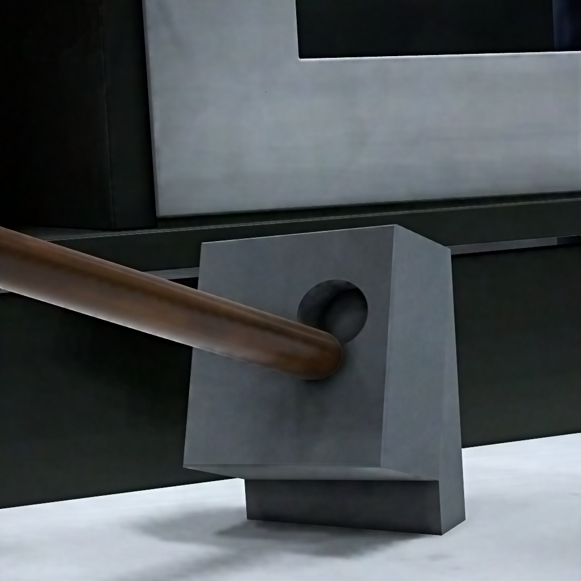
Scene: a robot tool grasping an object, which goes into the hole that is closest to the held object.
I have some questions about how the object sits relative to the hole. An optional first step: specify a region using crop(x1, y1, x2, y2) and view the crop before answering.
crop(140, 220, 410, 490)
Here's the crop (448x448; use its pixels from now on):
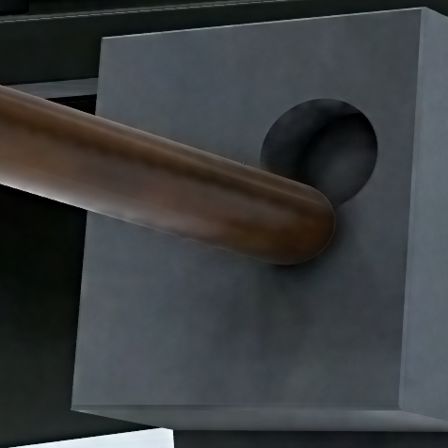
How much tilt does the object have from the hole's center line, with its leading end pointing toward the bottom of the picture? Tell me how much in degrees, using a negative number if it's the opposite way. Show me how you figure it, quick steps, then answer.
Leading end at x=296, y=226
50 mm back along its center line: x=99, y=166
If it were straight, that would be at x=95, y=163
The difference has a component of 2.2 px toward the bottom of the picture
At about 7.3 px/mm, that's 2.2 / 7.3 = 0.3 mm
Its rear end leans asin(0.3 / 50) = 0° that way
Final answer: 0
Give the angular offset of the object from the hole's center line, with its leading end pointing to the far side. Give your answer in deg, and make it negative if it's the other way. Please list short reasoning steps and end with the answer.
If it were straight, the object would be seen about 35° from end-on
It's seen about 34° from end-on
Its rear end leans 35 - 34 = 1° to the near side, so its leading end points to the far side
Final answer: +1
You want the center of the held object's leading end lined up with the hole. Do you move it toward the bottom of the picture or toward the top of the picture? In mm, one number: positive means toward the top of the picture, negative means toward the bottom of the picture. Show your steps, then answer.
Leading end at x=296, y=226, hole at x=318, y=154
Gap along the axis ≈ 1.4 mm
Pushed straight in, it lands at x=301, y=227
Its miss has a component of 74.8 px toward the bottom of the picture
Scale that way ≈ 6.57 px/mm
Offset = 74.8 / 6.57 = 11.4 mm
Final answer: +11.4
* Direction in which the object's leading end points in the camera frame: [0.55, 0.20, 0.81]
